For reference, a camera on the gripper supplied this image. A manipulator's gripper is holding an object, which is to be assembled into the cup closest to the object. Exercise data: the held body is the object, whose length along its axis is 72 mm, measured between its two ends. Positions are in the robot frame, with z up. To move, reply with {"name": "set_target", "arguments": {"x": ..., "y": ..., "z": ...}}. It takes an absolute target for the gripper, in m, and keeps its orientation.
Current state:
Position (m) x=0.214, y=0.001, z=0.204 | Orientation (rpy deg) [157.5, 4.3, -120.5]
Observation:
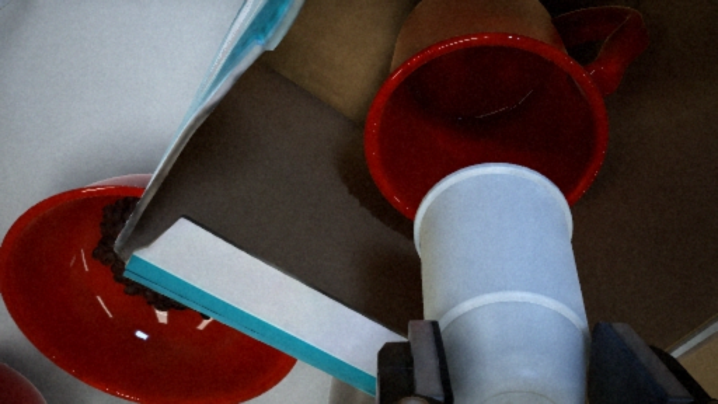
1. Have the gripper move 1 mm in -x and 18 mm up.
{"name": "set_target", "arguments": {"x": 0.213, "y": 0.001, "z": 0.222}}
